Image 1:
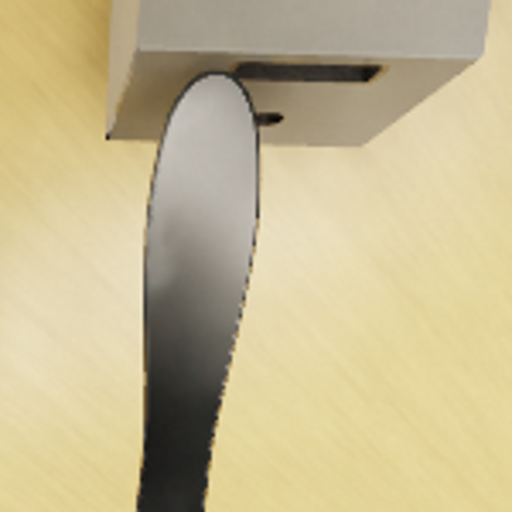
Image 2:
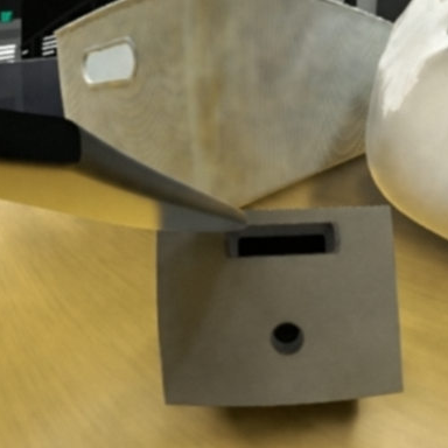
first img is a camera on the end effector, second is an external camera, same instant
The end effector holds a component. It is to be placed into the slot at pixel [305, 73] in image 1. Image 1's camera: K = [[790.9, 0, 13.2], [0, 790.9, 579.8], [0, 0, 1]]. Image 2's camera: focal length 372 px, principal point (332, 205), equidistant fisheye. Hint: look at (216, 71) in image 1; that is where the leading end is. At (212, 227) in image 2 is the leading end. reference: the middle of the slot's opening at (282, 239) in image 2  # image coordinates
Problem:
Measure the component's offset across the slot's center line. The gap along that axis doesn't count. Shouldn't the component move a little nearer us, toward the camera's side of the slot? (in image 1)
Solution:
No
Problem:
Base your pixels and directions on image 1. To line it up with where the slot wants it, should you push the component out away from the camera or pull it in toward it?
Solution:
Push out
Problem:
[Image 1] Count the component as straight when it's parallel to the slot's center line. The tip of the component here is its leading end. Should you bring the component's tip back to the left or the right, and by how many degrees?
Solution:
The left, 2°
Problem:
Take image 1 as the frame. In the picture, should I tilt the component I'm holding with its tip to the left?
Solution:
Yes
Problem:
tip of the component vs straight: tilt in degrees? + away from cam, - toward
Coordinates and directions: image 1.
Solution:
-7°
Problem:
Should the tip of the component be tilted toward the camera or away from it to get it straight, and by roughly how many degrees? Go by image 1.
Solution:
Away from the camera, 7°
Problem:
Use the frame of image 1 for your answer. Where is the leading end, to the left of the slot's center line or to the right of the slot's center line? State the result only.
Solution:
Left
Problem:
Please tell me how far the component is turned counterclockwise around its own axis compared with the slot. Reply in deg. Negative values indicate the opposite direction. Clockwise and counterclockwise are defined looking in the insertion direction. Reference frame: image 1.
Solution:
-1
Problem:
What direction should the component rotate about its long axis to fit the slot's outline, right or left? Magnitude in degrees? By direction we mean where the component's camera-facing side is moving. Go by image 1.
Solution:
1 degree left
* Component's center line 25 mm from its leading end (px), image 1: (199, 233)
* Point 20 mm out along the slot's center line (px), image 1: (293, 199)
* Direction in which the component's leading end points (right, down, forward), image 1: [0.04, -0.94, -0.33]
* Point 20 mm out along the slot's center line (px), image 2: (282, 223)
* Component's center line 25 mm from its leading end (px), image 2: (183, 219)
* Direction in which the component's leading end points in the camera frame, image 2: [-0.13, 0.11, 0.99]
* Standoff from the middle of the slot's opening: 1.3 mm
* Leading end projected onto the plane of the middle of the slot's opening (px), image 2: (213, 228)
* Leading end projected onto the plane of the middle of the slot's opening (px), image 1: (217, 62)
